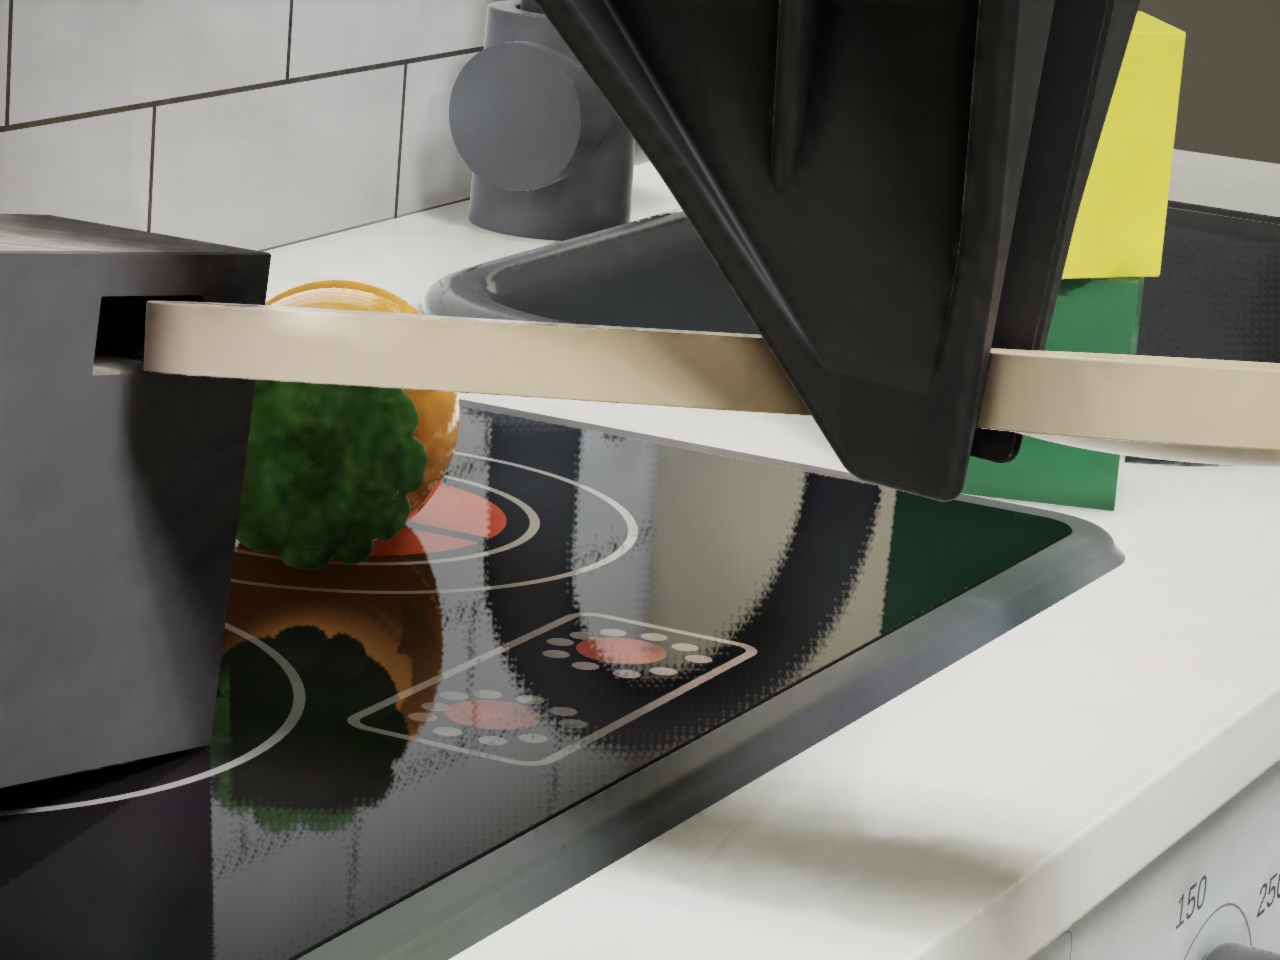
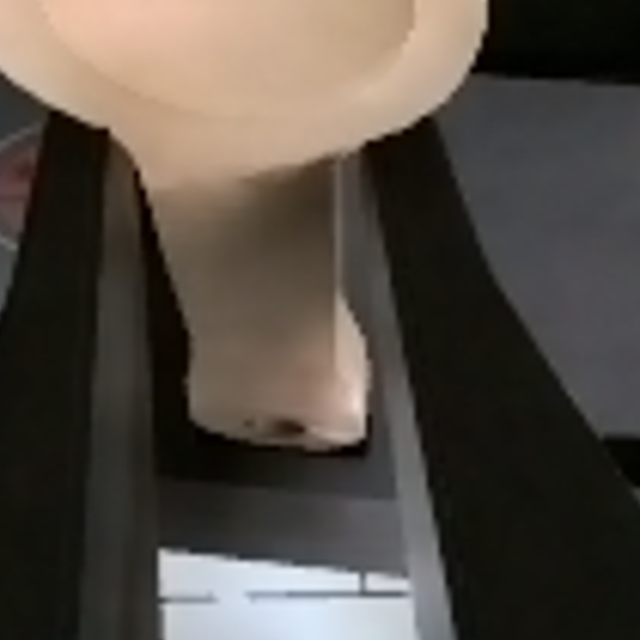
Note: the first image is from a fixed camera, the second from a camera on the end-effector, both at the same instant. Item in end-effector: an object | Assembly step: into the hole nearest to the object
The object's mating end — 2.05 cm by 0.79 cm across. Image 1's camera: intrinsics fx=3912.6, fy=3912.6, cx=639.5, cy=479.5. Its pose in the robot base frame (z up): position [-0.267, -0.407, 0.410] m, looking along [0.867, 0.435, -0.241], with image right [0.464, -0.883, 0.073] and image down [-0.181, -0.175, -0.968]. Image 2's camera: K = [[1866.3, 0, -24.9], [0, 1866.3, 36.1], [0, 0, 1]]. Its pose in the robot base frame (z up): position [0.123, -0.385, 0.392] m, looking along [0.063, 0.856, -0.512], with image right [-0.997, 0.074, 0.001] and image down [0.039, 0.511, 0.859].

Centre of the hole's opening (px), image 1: x=149, y=334
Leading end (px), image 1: x=155, y=335
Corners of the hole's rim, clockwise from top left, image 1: x=101, y=296, x=203, y=295, x=194, y=371, x=92, y=375
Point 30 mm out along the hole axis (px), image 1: x=374, y=376
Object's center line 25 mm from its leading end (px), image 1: x=351, y=347
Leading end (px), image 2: x=282, y=414
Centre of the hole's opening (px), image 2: x=281, y=416
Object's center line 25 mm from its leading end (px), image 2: x=275, y=359
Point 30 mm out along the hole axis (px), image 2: x=293, y=325
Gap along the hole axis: 0.9 mm
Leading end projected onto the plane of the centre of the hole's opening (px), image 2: x=281, y=417
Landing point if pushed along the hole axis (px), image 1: x=148, y=333
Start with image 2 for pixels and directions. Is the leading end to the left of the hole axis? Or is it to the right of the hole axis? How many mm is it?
0.1 mm right
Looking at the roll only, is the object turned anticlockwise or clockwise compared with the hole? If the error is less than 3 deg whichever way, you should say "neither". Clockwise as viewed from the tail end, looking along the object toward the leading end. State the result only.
neither
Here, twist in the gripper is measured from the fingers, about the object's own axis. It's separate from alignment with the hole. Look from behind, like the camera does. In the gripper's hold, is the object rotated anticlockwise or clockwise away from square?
It's rotated clockwise by 9 degrees.
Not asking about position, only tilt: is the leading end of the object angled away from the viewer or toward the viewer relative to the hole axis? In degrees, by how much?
6 deg away
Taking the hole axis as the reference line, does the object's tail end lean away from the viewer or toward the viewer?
Toward
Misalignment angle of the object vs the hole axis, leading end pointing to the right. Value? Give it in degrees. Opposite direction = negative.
+4
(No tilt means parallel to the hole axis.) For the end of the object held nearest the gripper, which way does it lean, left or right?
left
